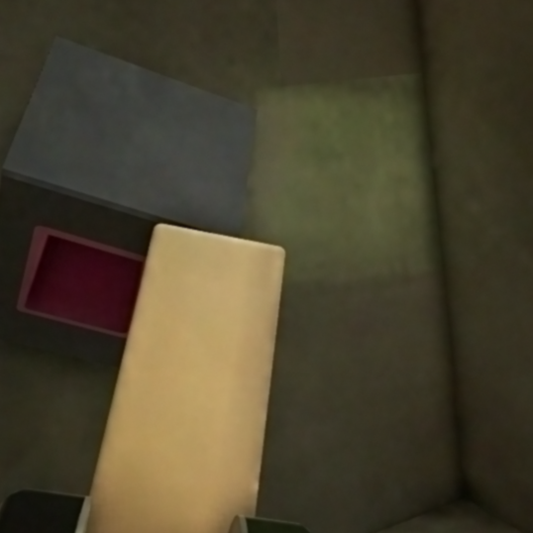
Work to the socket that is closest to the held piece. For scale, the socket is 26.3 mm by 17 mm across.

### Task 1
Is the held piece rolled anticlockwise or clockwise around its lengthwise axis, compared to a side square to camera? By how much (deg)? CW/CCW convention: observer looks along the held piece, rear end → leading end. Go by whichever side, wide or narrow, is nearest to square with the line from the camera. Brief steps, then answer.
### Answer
Across its leading end, its midline runs from (148, 266) to (265, 287)
Square to the camera, that would run from (148, 268) to (266, 285)
So it's rolled about 4° clockwise
Final answer: 4° clockwise

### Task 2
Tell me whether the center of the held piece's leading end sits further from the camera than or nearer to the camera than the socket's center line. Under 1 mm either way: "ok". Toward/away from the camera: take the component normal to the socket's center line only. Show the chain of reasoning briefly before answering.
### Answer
Leading end at (207, 277), socket at (89, 290)
Gap along the axis ≈ 2.4 mm
Pushed straight in, it lands at (210, 261)
Its miss has a component of 52.4 px nearer to the camera
Scale that way ≈ 3.27 px/mm
Offset = 52.4 / 3.27 = 16.0 mm
Final answer: nearer

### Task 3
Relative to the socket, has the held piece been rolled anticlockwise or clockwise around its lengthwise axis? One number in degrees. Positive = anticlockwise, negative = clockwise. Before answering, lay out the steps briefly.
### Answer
Across its leading end, its midline runs from (148, 266) to (265, 287)
Matched to the socket, that would run from (150, 262) to (262, 291)
So it's rolled about 11° anticlockwise
Final answer: 11

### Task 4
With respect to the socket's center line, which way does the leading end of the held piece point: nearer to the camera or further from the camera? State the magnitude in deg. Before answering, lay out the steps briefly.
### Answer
If it were straight, the held piece would be seen about 62° from end-on
It's seen about 64° from end-on
Its rear end leans 64 - 62 = 2° further from the camera, so its leading end points nearer to the camera
Final answer: 2° nearer

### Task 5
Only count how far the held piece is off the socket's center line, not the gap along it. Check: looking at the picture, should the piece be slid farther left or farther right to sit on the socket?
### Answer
Farther left

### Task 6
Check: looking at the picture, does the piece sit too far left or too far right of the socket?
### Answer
Too far right

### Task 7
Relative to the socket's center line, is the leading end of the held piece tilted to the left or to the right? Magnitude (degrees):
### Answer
1° left

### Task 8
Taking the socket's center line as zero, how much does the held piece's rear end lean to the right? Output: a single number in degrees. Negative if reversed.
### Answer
1
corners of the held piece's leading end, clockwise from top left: (155, 219), (287, 243), (247, 321), (144, 303)
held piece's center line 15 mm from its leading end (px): (190, 391)
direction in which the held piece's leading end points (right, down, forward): [0.10, -0.86, 0.51]
